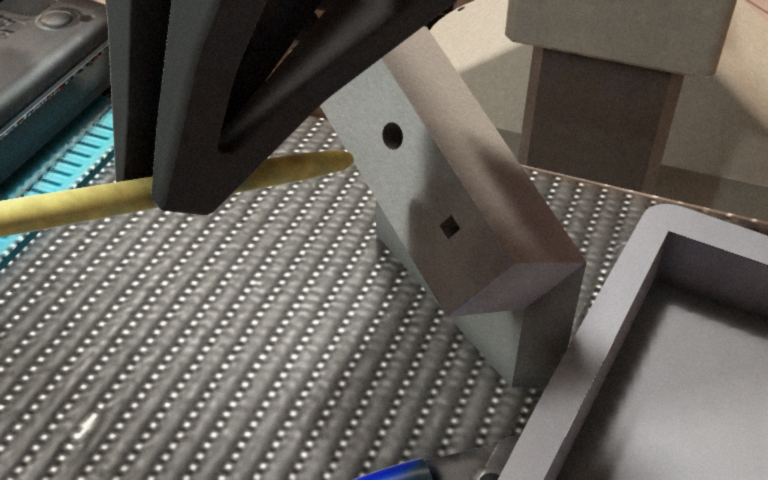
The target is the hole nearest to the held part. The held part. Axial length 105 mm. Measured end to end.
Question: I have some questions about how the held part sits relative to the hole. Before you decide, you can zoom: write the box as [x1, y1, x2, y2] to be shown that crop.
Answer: [240, 40, 450, 250]
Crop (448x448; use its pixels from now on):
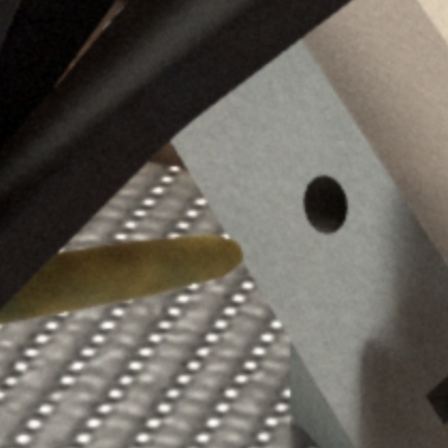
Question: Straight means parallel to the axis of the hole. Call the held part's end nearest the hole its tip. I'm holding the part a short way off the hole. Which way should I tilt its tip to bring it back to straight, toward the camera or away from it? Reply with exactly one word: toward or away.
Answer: away
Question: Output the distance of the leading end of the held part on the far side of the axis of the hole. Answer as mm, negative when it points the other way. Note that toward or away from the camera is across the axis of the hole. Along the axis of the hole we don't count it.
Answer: -6
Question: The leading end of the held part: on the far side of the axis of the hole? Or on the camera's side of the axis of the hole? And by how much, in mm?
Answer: camera's side, 6 mm
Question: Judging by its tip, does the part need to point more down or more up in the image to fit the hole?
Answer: down
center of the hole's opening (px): [325, 204]
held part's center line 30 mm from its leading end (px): [34, 287]
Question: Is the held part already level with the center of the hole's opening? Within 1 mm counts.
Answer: no
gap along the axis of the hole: 24 mm
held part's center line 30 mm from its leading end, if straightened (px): [53, 227]
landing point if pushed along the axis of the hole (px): [353, 269]
